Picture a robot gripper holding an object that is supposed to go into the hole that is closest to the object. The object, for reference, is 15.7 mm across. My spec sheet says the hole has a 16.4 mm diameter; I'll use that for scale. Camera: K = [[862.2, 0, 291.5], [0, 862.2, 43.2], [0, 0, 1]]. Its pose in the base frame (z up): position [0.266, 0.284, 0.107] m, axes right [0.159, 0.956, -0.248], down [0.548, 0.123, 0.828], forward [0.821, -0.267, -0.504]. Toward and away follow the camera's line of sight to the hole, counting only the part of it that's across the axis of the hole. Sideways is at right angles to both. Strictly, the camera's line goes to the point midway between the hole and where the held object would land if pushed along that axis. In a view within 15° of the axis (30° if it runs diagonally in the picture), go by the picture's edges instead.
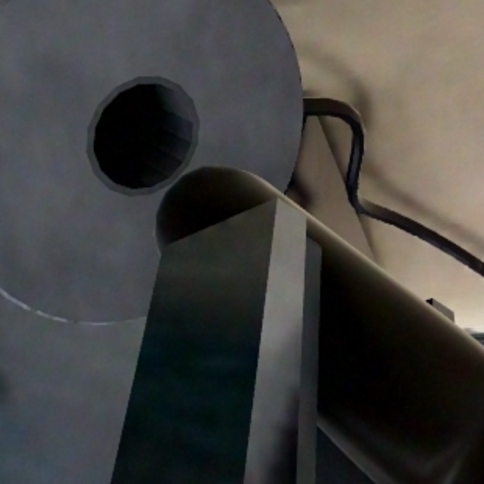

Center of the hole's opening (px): (145, 136)
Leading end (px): (198, 211)
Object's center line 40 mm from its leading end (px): (395, 383)
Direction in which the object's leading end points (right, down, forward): [-0.52, -0.22, 0.83]
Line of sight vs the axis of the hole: 29.4°
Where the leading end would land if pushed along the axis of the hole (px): (116, 159)
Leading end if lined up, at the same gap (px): (231, 183)
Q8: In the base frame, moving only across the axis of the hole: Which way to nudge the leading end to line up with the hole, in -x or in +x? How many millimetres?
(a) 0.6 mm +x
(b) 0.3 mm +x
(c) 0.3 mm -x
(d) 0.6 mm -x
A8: a
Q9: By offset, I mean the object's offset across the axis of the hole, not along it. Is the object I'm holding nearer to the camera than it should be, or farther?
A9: It's nearer than it should be.
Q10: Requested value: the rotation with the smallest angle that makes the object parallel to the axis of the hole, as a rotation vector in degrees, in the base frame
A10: [-4, -2, 0]
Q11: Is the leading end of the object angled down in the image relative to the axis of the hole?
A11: No
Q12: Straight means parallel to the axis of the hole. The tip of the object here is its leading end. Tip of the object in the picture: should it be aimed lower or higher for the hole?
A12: lower
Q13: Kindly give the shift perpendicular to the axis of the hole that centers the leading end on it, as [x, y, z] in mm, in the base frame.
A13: [0.6, 2.8, -4.7]
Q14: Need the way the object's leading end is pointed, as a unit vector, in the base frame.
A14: [0.48, -0.75, -0.47]
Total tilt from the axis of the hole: 4.8°
